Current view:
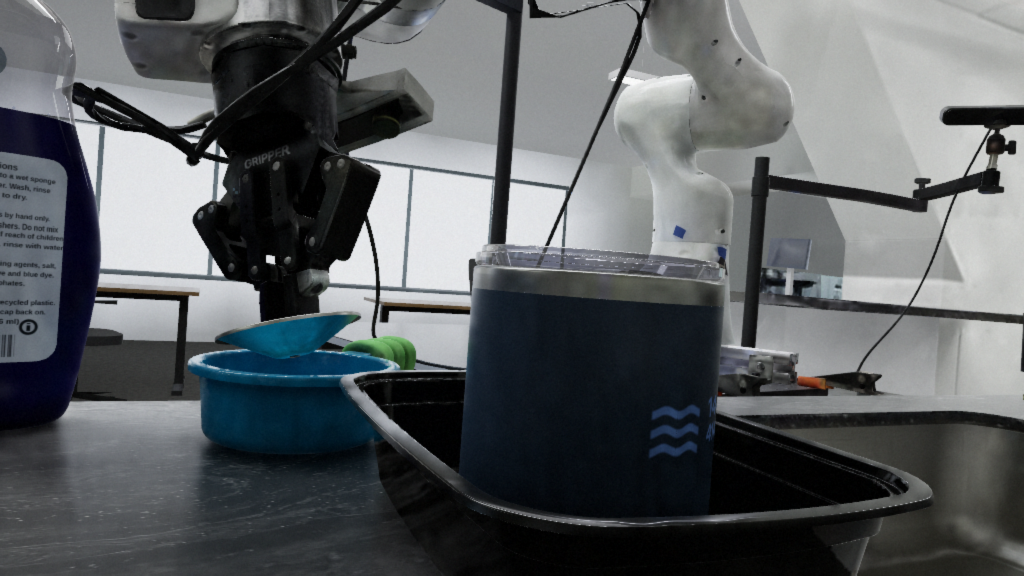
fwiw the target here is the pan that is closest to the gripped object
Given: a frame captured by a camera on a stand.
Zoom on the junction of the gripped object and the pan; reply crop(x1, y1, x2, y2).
crop(140, 160, 480, 500)
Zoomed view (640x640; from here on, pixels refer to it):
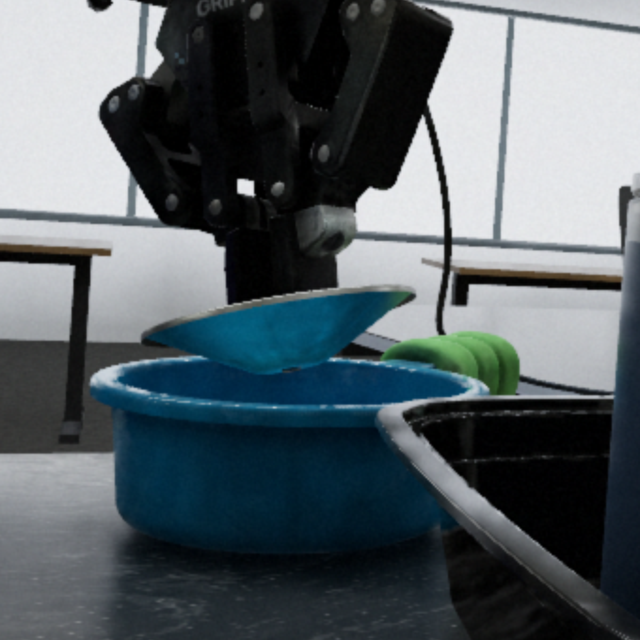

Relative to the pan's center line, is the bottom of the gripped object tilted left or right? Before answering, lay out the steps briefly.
Bottom at (292, 371)
20 mm back along its center line: (281, 308)
If it were straight, that would be at (296, 307)
The difference has a component of 14.8 px left
At about 3.34 px/mm, that's 14.8 / 3.34 = 4.4 mm
Its top leans asin(4.4 / 20) = 13° that way, so its bottom points right
So: right

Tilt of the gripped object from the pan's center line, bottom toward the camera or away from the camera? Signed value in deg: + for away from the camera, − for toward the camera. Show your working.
If it were straight, the gripped object would be seen about 82° from end-on
It's seen about 94° from end-on
Its top leans 94 - 82 = 12° away from the camera, so its bottom points toward the camera
So: -12
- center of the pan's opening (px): (299, 378)
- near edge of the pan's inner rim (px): (298, 404)
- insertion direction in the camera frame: [-0.07, 1.00, 0.01]
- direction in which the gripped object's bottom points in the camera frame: [0.20, 0.97, -0.12]
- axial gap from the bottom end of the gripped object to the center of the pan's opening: 2.8 mm
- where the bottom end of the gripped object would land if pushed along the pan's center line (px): (291, 379)
